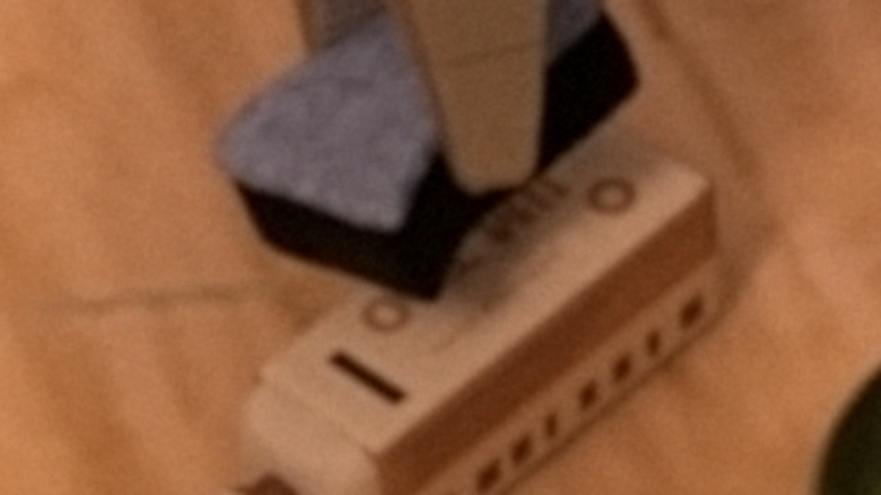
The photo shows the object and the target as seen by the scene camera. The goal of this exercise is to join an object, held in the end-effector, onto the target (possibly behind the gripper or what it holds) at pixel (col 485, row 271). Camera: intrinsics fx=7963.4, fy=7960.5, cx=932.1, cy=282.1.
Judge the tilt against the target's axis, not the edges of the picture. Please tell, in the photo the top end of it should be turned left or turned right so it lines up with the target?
right

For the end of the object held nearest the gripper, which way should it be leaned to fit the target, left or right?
right

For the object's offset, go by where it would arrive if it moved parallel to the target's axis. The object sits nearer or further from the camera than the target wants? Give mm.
Further, 8 mm.

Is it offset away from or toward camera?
Away

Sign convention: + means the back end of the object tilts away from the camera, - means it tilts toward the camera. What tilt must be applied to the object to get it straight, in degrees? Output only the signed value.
-3

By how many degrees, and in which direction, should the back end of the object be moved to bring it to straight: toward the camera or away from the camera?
3°, toward the camera
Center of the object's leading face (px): (452,163)
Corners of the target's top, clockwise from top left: (257,366), (591,104), (708,177), (375,444)
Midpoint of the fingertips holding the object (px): (415,136)
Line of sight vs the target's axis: 44 degrees
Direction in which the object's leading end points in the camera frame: [0.31, 0.67, 0.68]

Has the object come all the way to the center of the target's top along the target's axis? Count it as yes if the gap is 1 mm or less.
No
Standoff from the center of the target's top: 40 mm
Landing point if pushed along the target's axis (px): (461,255)
